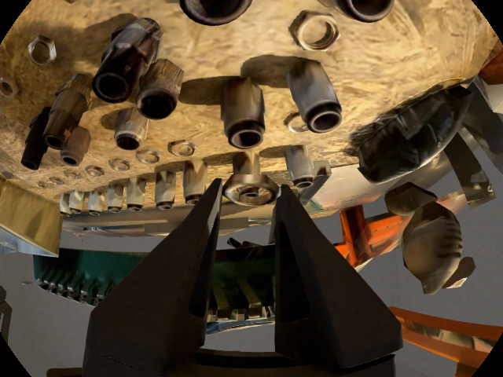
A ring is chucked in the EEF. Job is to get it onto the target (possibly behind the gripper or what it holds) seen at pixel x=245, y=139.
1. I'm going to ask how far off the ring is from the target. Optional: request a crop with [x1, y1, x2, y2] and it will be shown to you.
[160, 80, 300, 220]
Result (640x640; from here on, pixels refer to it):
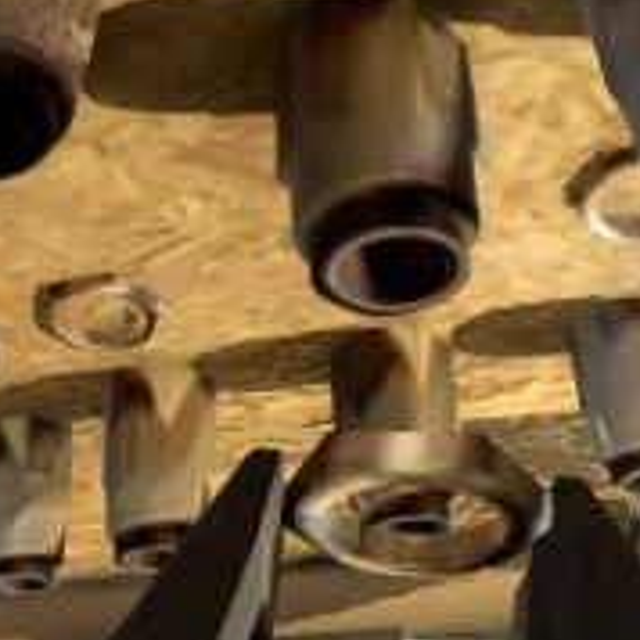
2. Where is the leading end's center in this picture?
[415, 495]
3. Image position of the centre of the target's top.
[391, 273]
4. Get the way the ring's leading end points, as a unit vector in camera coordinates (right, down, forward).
[0.05, -0.89, 0.46]
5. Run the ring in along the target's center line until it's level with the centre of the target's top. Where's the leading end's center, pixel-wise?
[389, 231]
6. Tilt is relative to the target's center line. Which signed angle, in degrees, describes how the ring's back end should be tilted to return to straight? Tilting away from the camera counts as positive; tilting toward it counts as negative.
+7.5°
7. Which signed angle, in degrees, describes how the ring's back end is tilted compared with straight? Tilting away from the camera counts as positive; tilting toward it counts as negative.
-7.5°
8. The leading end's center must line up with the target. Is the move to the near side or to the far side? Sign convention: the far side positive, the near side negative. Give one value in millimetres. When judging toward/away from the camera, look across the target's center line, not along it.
9.3
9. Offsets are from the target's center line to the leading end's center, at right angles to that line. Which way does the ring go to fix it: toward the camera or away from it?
Away from the camera, 9.3 mm.
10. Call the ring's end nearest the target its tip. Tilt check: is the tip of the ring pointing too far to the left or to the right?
right
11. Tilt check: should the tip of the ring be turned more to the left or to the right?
left
